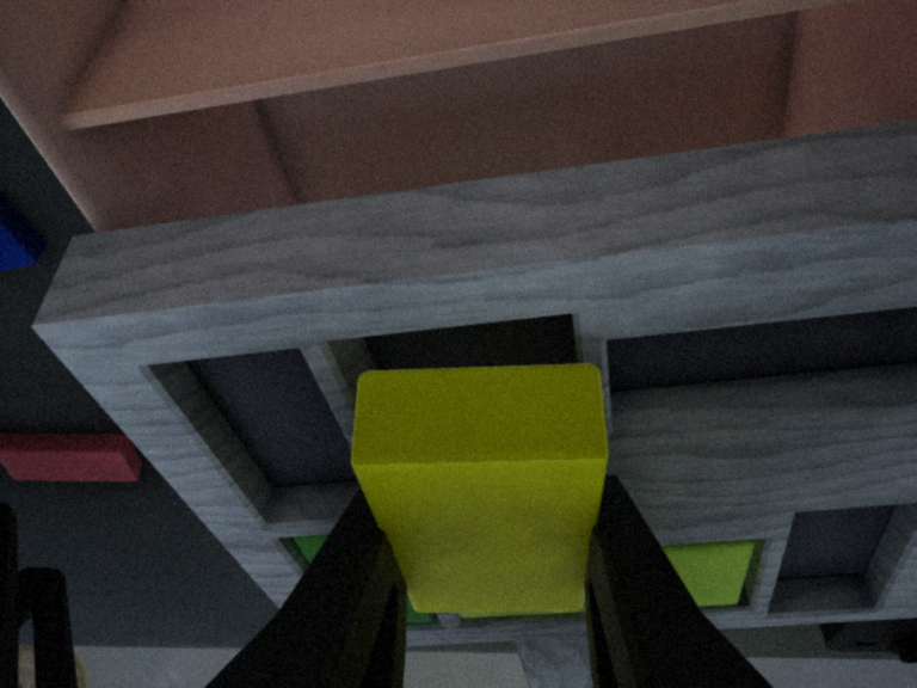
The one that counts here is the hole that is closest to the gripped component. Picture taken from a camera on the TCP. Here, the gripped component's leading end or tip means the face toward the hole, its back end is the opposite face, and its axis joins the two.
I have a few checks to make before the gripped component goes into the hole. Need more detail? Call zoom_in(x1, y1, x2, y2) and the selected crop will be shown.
zoom_in(250, 148, 790, 688)
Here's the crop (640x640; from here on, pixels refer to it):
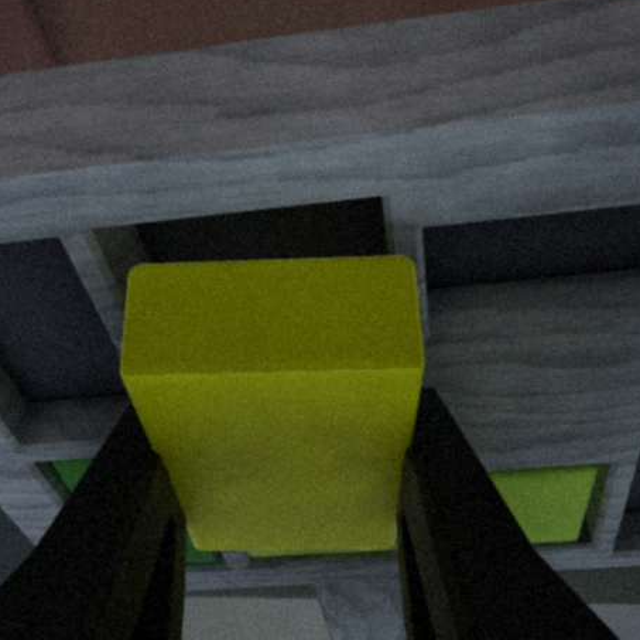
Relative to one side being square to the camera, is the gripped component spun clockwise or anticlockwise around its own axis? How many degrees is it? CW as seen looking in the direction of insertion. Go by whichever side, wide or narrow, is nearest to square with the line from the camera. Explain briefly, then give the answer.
Across its leading end, its midline runs from (169, 382) to (399, 376)
Square to the camera, that would run from (168, 380) to (399, 379)
So it's rolled about 2° anticlockwise
So: Anticlockwise, 2°
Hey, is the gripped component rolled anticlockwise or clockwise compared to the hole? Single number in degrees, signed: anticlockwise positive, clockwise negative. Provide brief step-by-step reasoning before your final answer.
Across its leading end, its midline runs from (169, 382) to (399, 376)
Matched to the hole, that would run from (171, 387) to (399, 371)
So it's rolled about 6° clockwise
So: -6
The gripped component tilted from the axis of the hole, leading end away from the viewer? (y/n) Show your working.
Leading end at (283, 379)
10 mm back along its center line: (284, 457)
If it were straight, that would be at (284, 453)
The difference has a component of 4.3 px away from the viewer
At about 3.95 px/mm, that's 4.3 / 3.95 = 1.1 mm
Its back end leans asin(1.1 / 10) = 6° that way, so its leading end points toward the viewer
So: No
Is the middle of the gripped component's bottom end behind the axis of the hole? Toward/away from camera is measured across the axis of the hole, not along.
No
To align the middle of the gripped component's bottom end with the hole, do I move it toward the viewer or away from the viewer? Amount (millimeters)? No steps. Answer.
Away, 3.0 mm
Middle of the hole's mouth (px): (277, 369)
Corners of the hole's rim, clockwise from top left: (83, 231), (386, 197), (415, 468), (205, 483)
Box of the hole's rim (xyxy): [83, 197, 415, 483]
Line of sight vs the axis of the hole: 58°
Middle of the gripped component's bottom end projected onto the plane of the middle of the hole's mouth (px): (282, 356)
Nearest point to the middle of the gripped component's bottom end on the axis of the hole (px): (277, 392)
